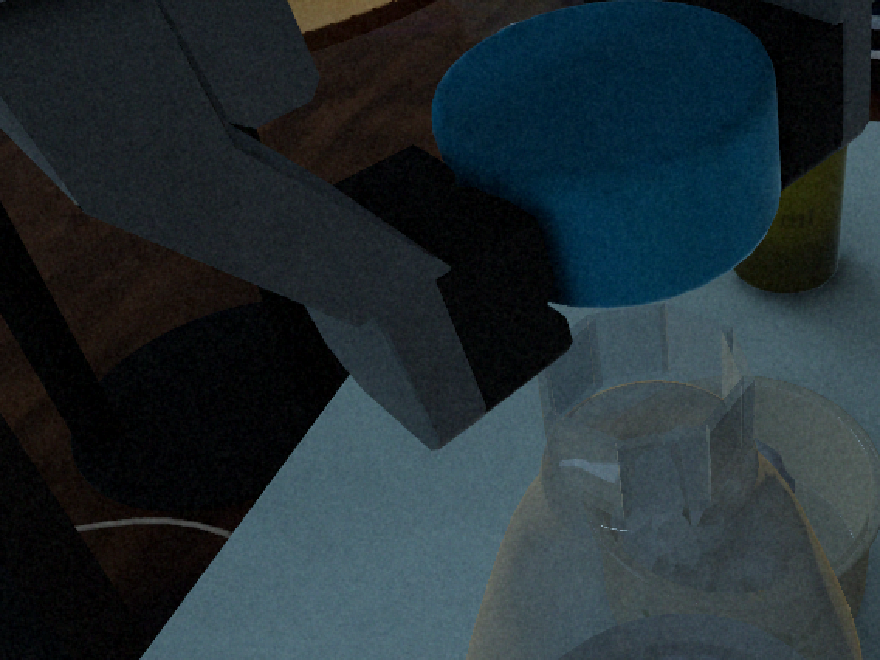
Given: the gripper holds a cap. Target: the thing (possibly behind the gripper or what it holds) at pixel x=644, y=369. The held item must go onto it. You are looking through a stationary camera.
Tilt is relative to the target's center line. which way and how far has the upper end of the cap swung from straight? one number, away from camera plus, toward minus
-7°

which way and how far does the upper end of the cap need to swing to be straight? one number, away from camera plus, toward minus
+7°

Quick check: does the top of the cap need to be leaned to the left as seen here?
No.

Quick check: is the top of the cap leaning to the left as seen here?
Yes.
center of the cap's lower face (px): [628, 205]
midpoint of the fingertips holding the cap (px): [636, 255]
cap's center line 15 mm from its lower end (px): [602, 74]
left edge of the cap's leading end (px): [473, 226]
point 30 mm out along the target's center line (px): [626, 134]
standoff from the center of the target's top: 22 mm
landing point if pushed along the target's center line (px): [641, 371]
